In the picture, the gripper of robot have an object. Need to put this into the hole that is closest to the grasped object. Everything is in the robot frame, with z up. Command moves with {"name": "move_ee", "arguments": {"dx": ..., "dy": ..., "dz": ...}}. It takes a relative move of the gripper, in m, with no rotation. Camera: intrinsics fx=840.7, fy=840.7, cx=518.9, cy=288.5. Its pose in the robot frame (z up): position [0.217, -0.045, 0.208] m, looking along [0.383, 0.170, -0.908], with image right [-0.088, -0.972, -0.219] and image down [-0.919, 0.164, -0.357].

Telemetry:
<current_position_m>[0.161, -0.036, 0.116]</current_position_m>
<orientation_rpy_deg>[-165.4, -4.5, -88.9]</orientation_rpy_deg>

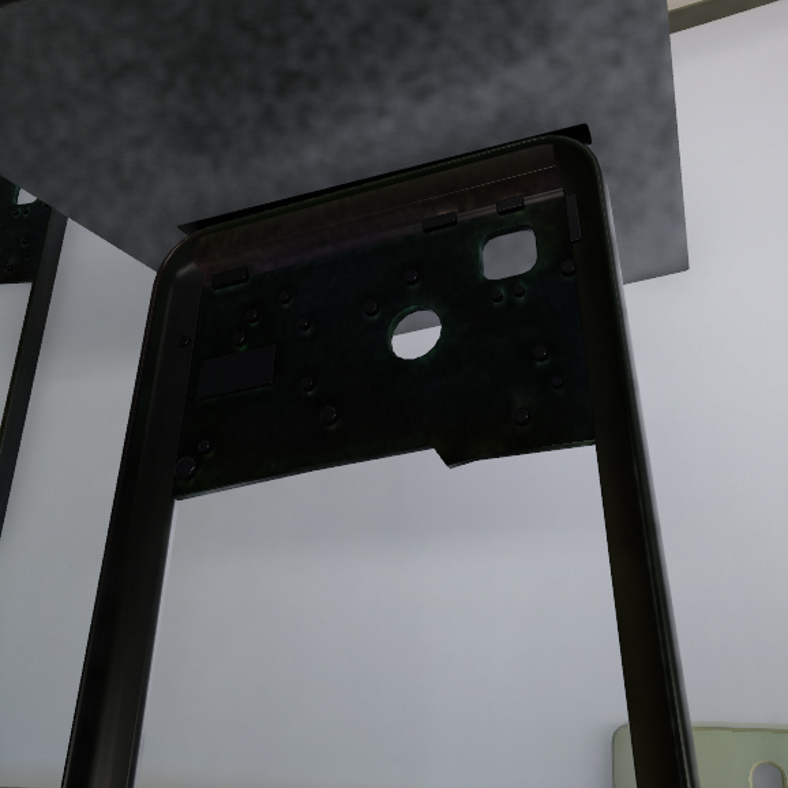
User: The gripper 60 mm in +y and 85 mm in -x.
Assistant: {"name": "move_ee", "arguments": {"dx": -0.085, "dy": 0.060, "dz": 0.000}}
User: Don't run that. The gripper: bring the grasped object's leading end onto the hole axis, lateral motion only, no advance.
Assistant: {"name": "move_ee", "arguments": {"dx": 0.000, "dy": 0.002, "dz": -0.013}}
